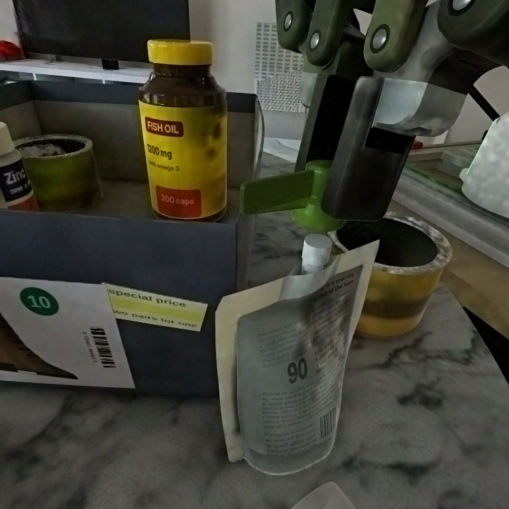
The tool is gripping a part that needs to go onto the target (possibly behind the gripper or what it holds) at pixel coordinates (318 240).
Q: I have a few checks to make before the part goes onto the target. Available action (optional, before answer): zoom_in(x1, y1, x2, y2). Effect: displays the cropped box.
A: zoom_in(240, 100, 400, 260)
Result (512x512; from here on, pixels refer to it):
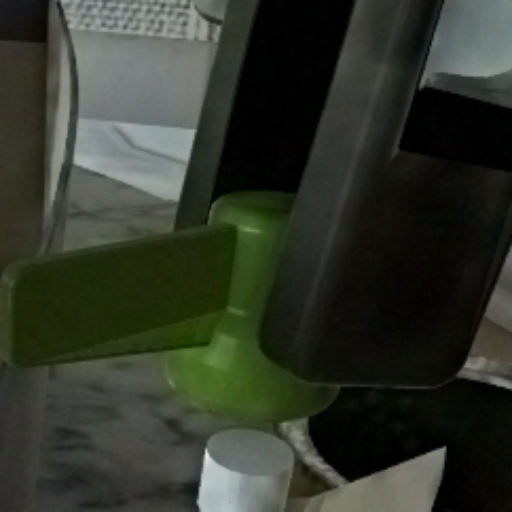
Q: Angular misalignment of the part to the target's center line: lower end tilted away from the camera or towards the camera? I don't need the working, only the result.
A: Towards
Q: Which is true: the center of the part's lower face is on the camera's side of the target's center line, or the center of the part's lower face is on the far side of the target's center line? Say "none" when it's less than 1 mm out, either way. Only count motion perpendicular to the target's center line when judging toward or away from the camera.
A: Camera's side
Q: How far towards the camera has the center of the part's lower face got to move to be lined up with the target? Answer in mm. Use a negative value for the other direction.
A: -1.8
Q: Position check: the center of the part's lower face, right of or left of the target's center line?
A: Left
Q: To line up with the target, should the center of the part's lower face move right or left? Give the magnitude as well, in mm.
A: Right, 1.2 mm
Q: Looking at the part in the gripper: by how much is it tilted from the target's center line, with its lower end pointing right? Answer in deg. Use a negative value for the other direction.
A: 1
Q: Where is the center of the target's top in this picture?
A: (250, 451)
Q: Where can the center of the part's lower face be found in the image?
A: (248, 397)
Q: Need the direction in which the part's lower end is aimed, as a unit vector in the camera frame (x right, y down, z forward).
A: [-0.05, 0.87, 0.49]
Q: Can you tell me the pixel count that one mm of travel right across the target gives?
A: 9.2
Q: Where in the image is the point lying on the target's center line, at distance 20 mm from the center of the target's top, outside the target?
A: (281, 281)
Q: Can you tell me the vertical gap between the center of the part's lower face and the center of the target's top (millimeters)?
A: 7.4 mm
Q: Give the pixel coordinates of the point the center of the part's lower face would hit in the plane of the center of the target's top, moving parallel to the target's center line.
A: (237, 457)
